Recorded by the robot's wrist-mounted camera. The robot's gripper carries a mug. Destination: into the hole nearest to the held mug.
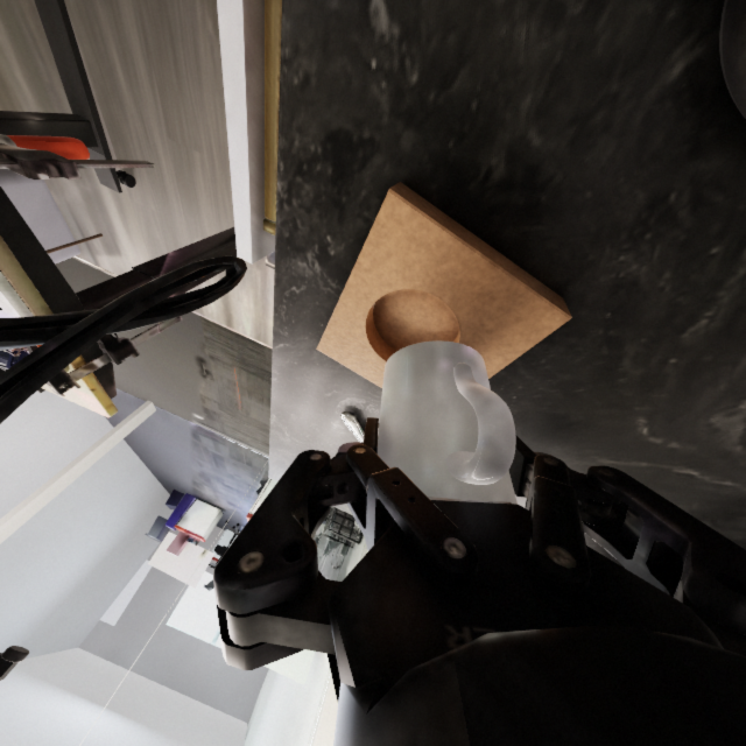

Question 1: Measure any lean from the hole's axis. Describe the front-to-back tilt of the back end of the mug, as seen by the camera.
Leaning away from the camera

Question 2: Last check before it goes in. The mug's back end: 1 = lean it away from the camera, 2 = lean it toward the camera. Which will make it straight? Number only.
2

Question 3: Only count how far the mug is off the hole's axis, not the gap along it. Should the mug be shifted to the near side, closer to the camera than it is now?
Yes

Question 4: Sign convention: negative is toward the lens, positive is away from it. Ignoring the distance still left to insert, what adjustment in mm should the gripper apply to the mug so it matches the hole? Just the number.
-2.2

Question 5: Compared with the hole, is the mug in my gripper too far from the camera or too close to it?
It's too far from the camera.

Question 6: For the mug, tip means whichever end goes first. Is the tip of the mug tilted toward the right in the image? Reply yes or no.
no

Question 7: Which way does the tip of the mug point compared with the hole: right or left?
Left

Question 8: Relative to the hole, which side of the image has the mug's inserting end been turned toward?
Left

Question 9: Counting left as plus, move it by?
21.1 mm

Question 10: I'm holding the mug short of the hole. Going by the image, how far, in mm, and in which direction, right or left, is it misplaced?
21.1 mm, right
